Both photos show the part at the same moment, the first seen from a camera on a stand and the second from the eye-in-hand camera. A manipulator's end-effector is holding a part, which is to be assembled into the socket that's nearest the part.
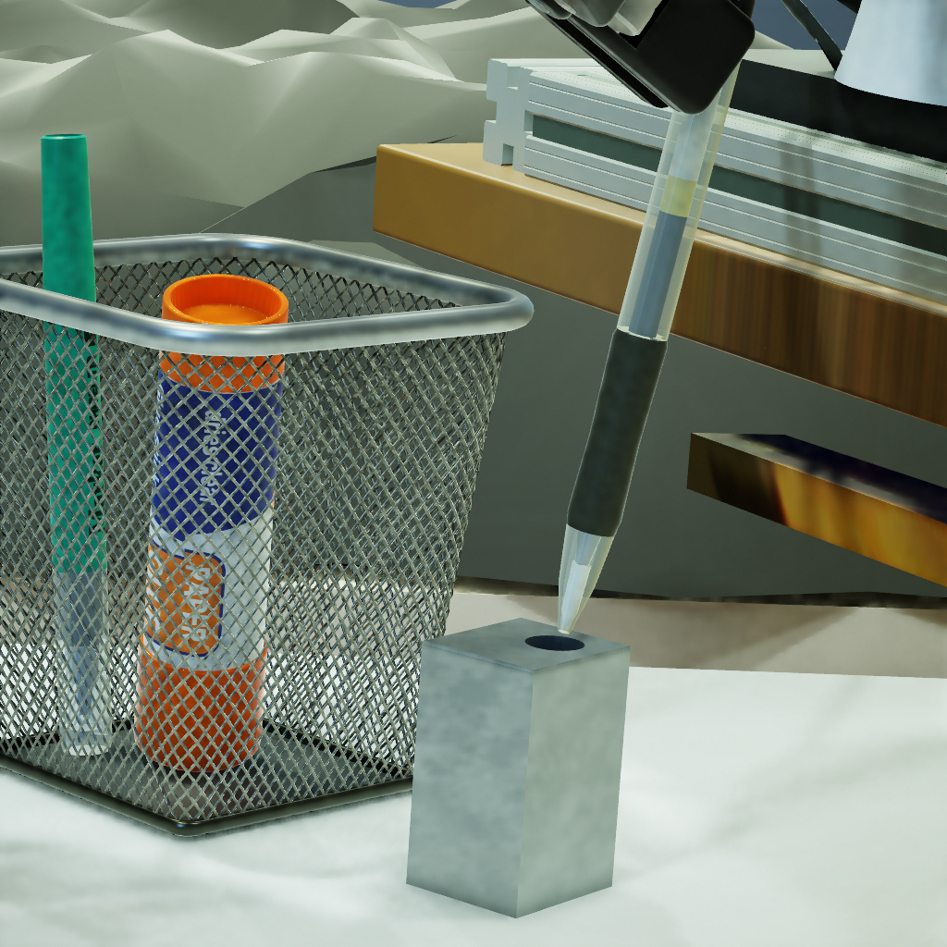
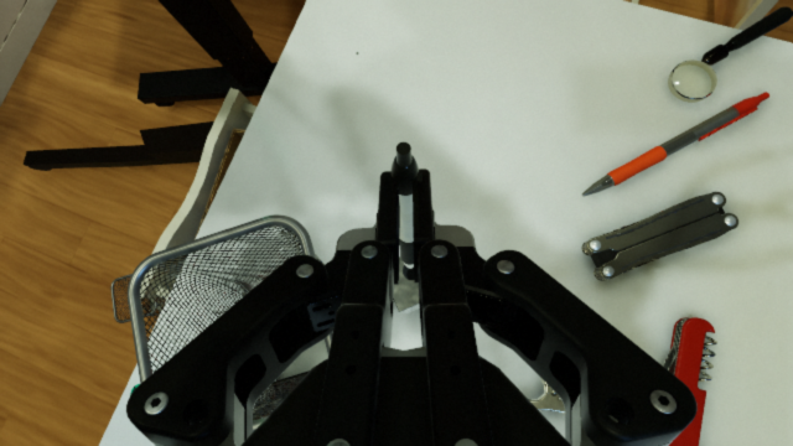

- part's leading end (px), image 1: (563, 631)
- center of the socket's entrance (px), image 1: (554, 643)
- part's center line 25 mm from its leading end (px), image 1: (595, 511)
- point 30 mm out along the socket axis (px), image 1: (565, 494)
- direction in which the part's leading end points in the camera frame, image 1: [-0.24, 0.95, 0.20]
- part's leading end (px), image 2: (410, 266)
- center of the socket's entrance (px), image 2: (412, 270)
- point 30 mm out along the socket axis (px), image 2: (406, 265)
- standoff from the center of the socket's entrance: 2.0 mm
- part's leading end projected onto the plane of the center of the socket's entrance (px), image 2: (410, 267)
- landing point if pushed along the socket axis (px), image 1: (563, 641)
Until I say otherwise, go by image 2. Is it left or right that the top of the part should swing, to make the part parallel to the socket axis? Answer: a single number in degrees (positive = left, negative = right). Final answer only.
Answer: +5
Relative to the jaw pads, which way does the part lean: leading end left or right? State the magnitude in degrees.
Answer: 0°
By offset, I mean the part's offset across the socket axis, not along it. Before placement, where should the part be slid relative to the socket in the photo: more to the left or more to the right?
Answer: It should be slid more to the right.
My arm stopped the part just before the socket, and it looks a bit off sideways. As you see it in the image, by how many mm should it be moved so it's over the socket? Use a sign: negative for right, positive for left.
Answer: -0.7 mm
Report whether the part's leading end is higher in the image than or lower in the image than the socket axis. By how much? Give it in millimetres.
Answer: 2.3 mm higher
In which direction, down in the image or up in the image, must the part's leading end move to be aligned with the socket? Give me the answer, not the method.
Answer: down
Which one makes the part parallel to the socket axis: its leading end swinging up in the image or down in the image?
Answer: up
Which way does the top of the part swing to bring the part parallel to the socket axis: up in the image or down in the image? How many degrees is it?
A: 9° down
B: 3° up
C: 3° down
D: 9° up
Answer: A
